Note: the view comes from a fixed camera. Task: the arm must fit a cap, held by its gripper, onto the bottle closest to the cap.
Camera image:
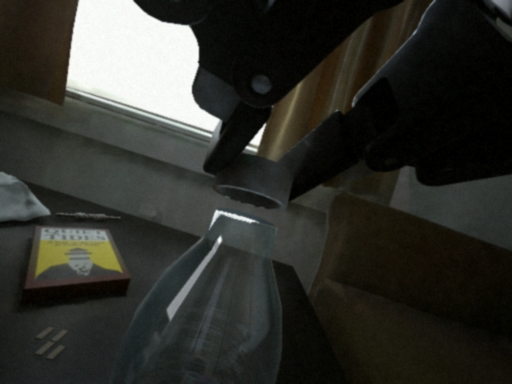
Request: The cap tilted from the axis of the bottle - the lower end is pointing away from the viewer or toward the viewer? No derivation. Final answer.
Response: toward
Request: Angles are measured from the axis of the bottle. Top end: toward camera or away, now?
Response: away
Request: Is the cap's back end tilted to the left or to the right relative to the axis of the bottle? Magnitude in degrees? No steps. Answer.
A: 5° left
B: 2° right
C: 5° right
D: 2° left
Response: D
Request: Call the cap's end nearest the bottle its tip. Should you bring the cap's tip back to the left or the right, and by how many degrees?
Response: The left, 2°
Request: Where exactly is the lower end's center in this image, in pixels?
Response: [249, 198]
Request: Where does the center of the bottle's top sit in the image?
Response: [246, 217]
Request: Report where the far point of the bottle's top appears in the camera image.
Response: [248, 213]
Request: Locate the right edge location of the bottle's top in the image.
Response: [277, 227]
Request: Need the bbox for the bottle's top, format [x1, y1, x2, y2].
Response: [215, 207, 277, 230]
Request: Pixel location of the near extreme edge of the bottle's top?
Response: [245, 224]
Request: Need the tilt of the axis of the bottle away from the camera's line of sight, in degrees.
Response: 80
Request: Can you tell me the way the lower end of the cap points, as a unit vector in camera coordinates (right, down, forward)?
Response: [-0.26, 0.94, -0.22]
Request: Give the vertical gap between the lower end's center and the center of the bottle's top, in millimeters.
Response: 7.6
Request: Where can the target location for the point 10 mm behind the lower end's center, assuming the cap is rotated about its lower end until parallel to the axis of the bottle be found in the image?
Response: [256, 174]
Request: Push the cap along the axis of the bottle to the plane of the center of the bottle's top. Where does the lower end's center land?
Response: [243, 217]
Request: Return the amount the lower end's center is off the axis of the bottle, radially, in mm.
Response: 1.6
